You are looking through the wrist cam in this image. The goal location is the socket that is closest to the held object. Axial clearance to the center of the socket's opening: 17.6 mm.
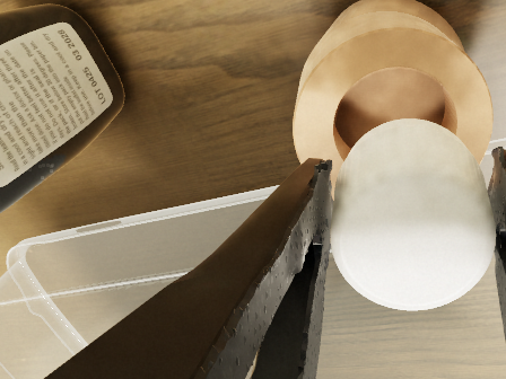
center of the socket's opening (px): (396, 127)

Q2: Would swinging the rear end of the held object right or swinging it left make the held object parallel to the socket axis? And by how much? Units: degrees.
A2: right, 7.2 degrees

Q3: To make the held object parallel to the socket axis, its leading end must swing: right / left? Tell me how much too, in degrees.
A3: left, 7.2 degrees
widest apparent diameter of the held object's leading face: 133 px
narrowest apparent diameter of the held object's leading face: 120 px

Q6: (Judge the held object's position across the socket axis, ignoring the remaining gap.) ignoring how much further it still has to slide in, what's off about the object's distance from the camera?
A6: it's too far

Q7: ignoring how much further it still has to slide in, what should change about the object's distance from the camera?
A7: make it closer
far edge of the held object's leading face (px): (428, 236)
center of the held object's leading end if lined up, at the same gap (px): (407, 160)
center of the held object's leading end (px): (409, 180)
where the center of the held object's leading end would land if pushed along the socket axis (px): (397, 144)
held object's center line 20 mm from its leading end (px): (413, 239)
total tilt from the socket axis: 7.5 degrees
